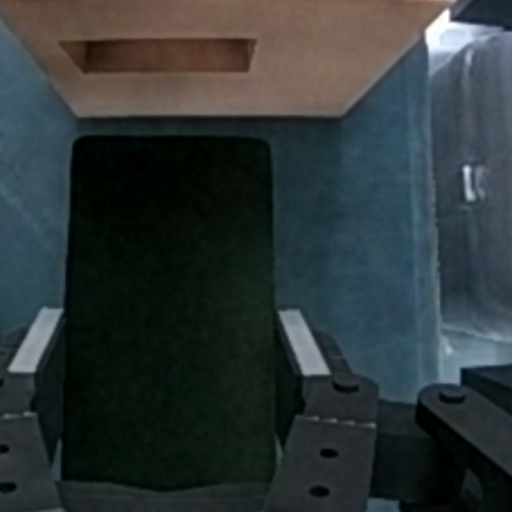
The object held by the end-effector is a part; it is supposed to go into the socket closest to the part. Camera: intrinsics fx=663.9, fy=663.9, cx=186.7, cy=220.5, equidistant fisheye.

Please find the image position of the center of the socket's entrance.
x=159, y=56

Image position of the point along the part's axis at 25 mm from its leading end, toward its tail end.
x=169, y=248

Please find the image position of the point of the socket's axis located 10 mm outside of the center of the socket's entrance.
x=159, y=92

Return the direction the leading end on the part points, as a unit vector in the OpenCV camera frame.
[0.01, -0.96, 0.26]

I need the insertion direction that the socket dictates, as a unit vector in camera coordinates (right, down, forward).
[0.00, -1.00, 0.06]

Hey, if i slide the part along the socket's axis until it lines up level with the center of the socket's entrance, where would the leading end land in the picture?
x=171, y=54

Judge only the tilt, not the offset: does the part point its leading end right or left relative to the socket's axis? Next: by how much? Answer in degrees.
1° right

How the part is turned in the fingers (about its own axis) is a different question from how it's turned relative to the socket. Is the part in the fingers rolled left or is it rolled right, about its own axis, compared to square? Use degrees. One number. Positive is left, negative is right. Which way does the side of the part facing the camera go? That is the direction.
-2

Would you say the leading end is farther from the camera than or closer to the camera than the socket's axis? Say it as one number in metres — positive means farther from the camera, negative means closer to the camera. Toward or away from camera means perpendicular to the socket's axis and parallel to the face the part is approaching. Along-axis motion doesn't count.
-0.0019

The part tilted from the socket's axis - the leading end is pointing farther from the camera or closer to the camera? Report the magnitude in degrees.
12° farther

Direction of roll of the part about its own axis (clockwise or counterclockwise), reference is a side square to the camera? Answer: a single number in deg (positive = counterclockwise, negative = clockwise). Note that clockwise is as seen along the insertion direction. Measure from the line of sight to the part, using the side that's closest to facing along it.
-1
